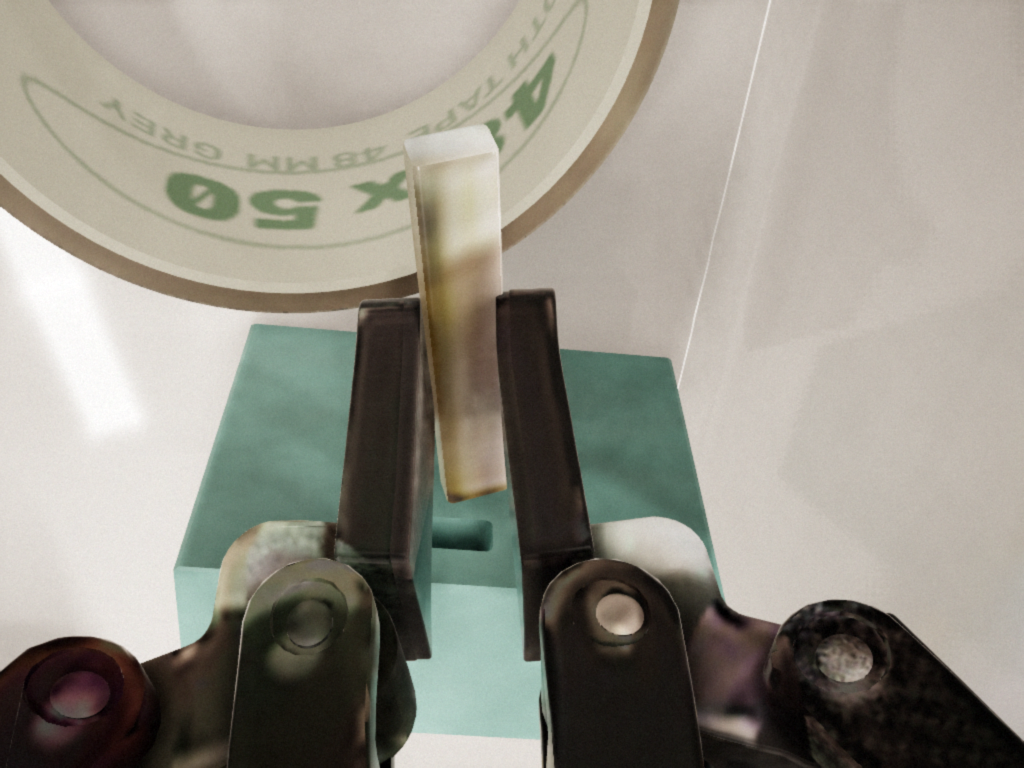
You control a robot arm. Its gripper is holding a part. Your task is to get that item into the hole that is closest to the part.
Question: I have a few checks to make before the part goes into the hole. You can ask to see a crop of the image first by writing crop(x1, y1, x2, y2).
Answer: crop(250, 260, 600, 610)
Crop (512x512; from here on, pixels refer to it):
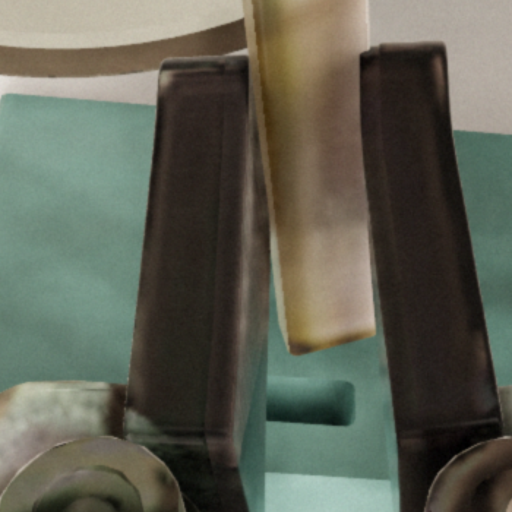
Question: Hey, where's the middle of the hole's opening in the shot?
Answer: (301, 400)
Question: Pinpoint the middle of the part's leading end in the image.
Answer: (329, 328)
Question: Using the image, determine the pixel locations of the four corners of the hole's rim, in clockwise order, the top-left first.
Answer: (249, 374), (355, 381), (355, 427), (246, 419)
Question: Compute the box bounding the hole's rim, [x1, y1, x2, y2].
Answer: [246, 374, 355, 427]
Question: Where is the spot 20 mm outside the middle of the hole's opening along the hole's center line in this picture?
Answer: (319, 237)
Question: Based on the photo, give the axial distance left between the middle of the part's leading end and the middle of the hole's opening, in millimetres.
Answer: 6.7
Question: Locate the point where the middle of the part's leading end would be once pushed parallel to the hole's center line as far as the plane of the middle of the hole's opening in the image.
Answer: (322, 379)
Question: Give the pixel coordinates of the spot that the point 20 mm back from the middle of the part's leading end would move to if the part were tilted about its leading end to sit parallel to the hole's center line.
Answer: (349, 158)
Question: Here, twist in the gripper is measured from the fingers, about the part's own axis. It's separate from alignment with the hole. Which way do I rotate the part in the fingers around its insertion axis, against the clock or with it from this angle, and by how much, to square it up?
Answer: With the clock, 15°
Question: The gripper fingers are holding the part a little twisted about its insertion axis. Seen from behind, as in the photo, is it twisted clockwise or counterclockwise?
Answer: Counterclockwise
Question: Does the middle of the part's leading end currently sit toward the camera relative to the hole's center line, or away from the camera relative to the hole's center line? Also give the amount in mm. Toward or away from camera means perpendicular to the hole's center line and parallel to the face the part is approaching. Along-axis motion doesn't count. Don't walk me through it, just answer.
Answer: 3.3 mm away
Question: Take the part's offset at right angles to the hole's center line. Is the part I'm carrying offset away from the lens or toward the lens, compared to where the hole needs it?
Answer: It's offset away from the lens.
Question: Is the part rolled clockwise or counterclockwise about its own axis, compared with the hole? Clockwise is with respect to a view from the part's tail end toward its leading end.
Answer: Counterclockwise
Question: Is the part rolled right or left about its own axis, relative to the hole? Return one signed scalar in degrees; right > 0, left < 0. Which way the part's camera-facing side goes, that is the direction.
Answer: 17
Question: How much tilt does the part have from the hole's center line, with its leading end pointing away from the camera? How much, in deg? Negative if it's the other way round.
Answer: 14
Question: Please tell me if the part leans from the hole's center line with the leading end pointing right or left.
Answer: Right
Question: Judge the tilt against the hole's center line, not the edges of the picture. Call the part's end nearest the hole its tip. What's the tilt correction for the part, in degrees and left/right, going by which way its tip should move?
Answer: 6° left
